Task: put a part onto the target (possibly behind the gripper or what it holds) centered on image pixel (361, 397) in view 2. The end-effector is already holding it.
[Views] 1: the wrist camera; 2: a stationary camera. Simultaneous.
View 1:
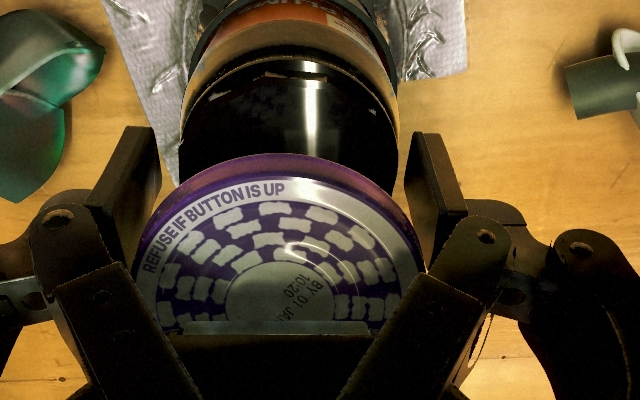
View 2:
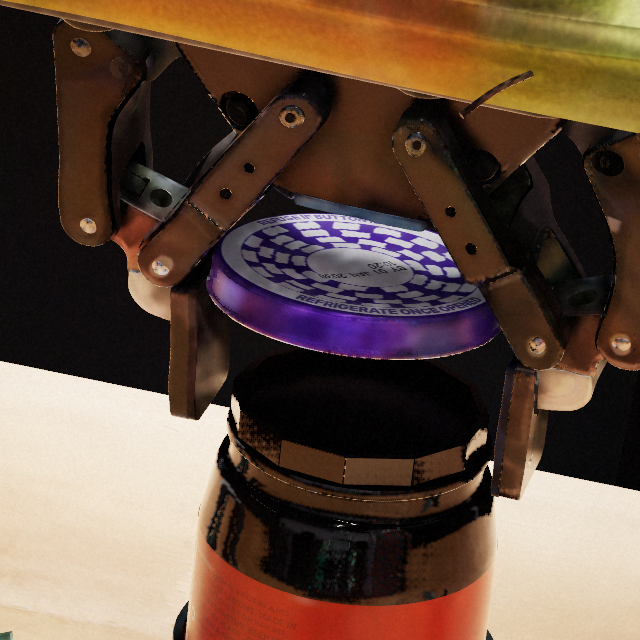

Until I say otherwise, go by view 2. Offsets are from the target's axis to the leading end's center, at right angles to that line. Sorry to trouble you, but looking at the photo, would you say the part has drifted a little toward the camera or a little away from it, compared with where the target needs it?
toward
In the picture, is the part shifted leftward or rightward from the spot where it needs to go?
It's shifted leftward.
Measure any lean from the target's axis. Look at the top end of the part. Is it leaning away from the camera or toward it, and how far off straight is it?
Away from the camera, 3.7 degrees
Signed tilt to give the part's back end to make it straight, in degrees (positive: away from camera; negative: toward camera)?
-3.7°
